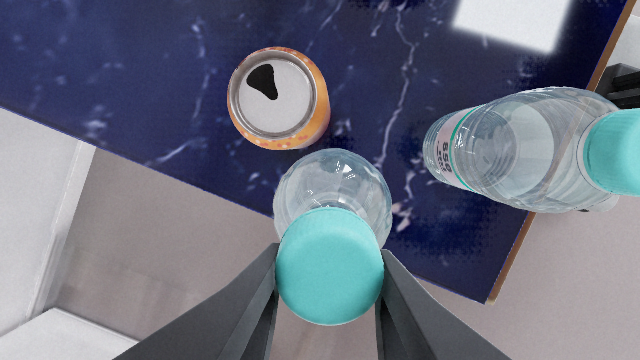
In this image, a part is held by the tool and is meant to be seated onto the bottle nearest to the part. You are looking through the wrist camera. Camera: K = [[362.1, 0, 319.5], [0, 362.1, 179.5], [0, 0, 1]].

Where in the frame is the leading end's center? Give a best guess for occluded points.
(328, 254)
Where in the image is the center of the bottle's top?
(330, 232)
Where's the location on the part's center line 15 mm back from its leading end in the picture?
(329, 276)
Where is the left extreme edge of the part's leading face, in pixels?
(279, 254)
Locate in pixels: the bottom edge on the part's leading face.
(328, 299)
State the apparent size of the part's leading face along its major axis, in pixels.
99 px
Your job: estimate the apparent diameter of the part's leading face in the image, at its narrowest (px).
92 px
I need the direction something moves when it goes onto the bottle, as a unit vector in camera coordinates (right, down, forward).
[0.05, -0.09, 0.99]
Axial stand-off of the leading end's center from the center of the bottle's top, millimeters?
Unclear from nearly end-on: roughly 20 to 35 mm. A look from the side would help.
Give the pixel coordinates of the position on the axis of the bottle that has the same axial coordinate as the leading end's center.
(328, 254)
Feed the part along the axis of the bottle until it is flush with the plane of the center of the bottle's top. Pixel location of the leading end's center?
(330, 232)
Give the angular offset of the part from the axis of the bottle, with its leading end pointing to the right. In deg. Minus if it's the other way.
-2
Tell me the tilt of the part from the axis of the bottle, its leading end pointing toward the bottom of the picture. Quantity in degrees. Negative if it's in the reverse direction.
-7
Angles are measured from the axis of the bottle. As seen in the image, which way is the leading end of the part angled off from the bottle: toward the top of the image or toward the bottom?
top
